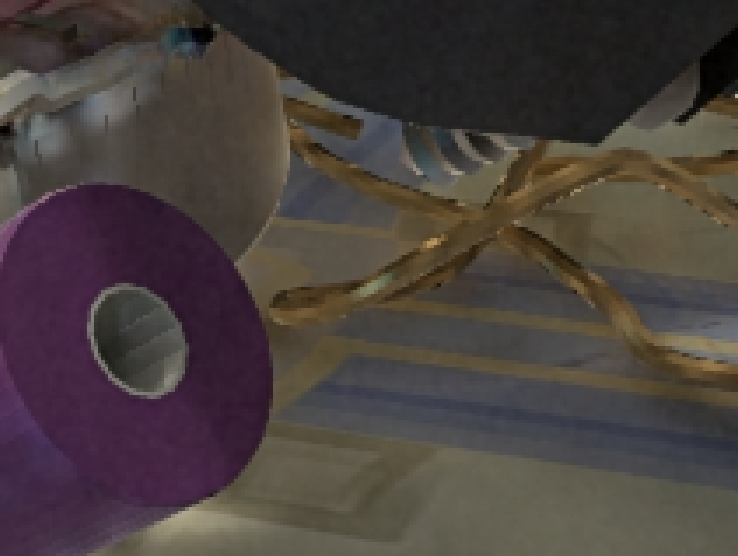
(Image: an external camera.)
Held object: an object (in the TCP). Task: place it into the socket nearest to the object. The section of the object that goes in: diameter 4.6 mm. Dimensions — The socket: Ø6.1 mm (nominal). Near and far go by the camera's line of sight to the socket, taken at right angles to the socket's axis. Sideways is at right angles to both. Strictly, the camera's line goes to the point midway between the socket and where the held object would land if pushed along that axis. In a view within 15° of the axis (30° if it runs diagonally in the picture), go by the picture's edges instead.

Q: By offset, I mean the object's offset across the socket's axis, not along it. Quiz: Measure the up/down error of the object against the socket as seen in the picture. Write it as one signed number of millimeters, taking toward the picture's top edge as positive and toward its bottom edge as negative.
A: +1 mm

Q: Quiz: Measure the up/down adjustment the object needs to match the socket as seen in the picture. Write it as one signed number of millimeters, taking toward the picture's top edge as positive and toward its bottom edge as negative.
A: -1 mm

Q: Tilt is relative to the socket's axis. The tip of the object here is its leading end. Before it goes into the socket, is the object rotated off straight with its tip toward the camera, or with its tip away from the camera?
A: It's rotated with its tip toward the camera.

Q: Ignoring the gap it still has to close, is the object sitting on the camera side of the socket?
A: No

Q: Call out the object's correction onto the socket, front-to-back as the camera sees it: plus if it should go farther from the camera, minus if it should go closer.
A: -8 mm

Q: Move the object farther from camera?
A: No
